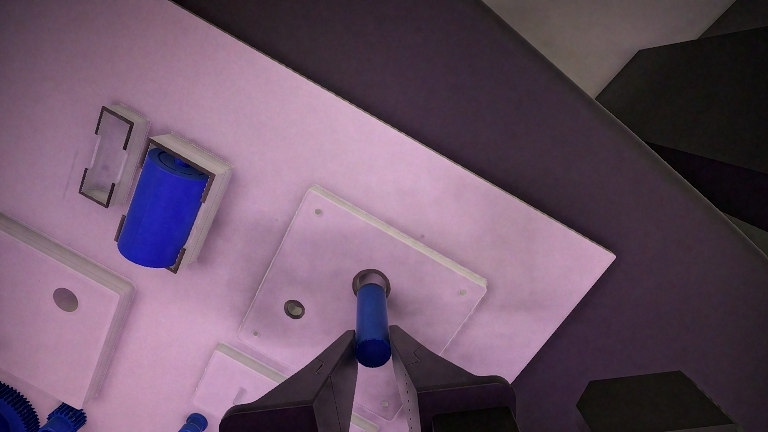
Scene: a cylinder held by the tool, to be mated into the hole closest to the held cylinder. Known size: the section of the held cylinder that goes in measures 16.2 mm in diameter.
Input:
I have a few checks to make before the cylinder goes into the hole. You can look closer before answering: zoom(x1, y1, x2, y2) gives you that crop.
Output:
zoom(290, 240, 410, 360)
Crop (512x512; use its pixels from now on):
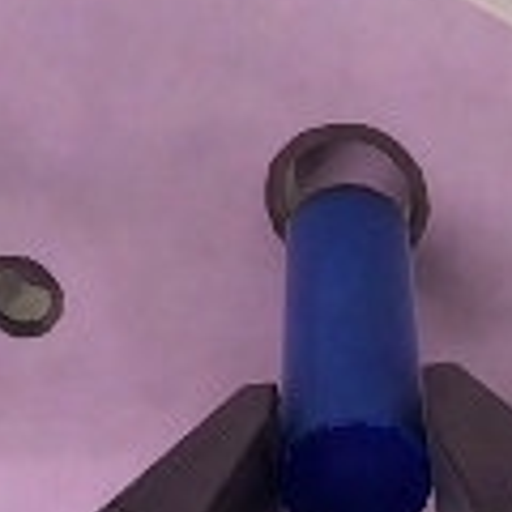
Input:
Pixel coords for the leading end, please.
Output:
(347, 236)
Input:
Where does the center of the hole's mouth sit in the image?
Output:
(346, 198)
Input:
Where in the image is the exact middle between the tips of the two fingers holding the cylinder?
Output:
(366, 398)
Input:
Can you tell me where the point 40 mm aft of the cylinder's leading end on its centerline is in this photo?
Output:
(354, 427)
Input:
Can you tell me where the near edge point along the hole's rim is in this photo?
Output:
(365, 142)
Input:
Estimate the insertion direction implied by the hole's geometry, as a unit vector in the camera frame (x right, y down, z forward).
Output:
[0.13, -0.30, 0.95]
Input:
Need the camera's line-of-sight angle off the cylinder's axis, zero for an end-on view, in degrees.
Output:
31°
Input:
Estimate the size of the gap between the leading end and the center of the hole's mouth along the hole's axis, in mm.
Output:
3.1 mm
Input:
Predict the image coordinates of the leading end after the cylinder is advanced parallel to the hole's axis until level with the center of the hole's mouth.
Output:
(350, 225)
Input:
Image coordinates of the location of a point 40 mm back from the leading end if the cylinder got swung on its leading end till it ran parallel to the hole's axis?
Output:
(288, 413)
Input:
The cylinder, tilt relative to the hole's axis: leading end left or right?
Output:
left
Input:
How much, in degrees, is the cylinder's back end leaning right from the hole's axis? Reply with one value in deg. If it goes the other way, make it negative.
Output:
11
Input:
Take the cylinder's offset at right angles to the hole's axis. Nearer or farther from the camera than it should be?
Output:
farther
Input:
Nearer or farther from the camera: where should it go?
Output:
nearer
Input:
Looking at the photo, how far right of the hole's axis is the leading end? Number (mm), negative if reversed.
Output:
1.7
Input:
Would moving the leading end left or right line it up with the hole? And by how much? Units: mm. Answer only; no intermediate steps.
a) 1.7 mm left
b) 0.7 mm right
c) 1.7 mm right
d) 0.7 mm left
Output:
a
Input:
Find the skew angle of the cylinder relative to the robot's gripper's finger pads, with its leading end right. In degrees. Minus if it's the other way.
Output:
-1
